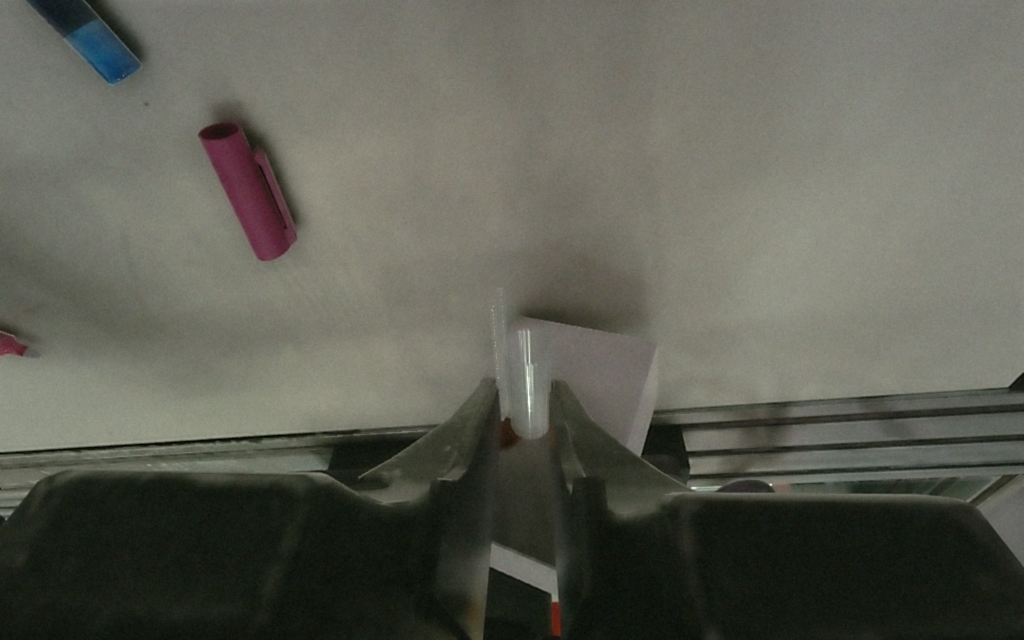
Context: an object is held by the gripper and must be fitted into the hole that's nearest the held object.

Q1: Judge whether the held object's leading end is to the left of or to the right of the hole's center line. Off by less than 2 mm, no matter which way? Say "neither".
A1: right

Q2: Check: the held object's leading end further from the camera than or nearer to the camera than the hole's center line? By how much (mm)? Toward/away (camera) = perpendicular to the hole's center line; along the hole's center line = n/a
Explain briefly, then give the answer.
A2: Leading end at (525, 420), hole at (496, 428)
Gap along the axis ≈ 9.2 mm
Pushed straight in, it lands at (531, 435)
Its miss has a component of 19.6 px nearer to the camera
Scale that way ≈ 2.67 px/mm
Offset = 19.6 / 2.67 = 7.3 mm
Final answer: 7.3 mm nearer

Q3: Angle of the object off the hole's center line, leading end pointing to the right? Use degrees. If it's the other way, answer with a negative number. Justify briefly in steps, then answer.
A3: Leading end at (525, 420)
50 mm back along its center line: (520, 305)
If it were straight, that would be at (484, 309)
The difference has a component of 34.2 px to the right
At about 4.31 px/mm, that's 34.2 / 4.31 = 7.9 mm
Its back end leans asin(7.9 / 50) = 9° that way, so its leading end points to the left
Final answer: -9

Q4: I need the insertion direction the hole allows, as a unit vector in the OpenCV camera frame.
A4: [0.21, 0.67, 0.71]

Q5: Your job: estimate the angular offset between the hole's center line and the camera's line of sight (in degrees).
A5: 33

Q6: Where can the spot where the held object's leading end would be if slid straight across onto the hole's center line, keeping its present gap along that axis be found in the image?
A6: (490, 414)
